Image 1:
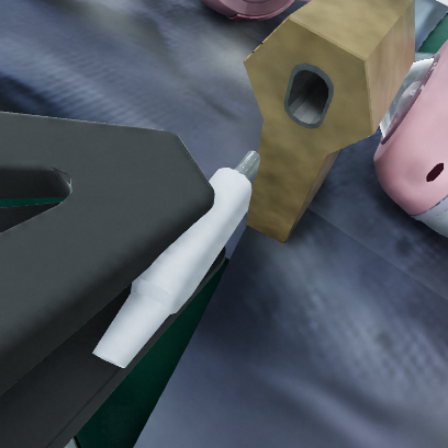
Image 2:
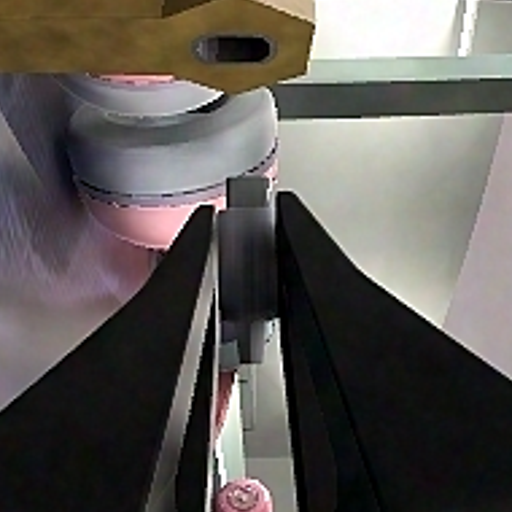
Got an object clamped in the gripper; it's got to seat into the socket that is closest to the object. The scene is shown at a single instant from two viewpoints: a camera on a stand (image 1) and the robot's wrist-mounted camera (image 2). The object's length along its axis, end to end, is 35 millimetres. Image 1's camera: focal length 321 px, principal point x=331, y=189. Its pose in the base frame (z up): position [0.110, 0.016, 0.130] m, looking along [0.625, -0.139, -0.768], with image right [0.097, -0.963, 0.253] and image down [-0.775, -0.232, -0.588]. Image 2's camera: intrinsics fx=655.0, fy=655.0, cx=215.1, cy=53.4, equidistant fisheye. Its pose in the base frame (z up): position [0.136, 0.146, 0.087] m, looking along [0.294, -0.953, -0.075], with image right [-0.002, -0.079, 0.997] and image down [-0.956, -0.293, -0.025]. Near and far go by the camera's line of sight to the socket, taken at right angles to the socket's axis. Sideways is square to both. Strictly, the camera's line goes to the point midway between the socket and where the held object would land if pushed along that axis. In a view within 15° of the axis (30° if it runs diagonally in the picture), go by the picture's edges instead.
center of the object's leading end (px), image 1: x=252, y=166
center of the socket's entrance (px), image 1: x=307, y=98
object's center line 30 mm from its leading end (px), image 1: x=136, y=322
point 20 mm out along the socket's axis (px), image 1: x=265, y=145
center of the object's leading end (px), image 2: x=247, y=178
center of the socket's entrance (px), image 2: x=234, y=49
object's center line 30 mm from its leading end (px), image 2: x=250, y=338
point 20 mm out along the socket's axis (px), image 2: x=233, y=135
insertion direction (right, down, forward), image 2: [0.02, -0.82, 0.57]
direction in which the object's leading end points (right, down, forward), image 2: [0.00, -0.86, 0.51]
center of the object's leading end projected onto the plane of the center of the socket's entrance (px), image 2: x=247, y=54
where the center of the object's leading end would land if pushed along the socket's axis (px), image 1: x=316, y=93

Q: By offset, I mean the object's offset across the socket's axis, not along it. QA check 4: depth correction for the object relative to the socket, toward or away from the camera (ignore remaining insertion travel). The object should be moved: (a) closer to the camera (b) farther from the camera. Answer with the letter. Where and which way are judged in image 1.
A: b

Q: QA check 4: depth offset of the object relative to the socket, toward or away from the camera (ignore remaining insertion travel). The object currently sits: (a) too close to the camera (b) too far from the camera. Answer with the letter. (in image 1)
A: a

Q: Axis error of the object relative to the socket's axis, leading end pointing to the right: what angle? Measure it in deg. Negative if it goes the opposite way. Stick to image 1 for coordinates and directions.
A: -4

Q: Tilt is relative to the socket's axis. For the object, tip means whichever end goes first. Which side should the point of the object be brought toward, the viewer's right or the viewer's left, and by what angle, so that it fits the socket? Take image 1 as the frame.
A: The viewer's right, 4°

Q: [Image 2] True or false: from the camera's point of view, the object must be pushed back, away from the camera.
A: False
